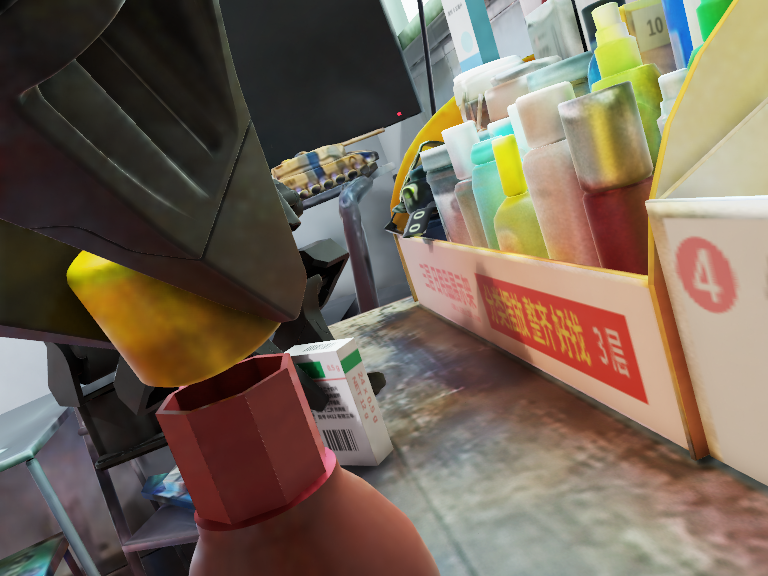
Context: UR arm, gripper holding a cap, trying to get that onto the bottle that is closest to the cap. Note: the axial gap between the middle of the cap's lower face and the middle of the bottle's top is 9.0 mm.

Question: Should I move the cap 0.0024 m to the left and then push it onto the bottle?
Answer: Not yet. Tilt the cap's back end 10.4° to the right and 13.4° further from the camera, pivoting on its bottom. Then make that move, and slide it straight on.
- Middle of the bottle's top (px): (225, 381)
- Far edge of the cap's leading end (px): (206, 311)
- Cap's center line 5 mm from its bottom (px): (207, 316)
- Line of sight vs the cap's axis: 67.1°
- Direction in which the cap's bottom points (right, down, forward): [0.39, 0.81, 0.44]
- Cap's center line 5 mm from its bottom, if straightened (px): (211, 313)
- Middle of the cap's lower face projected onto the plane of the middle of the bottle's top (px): (236, 376)
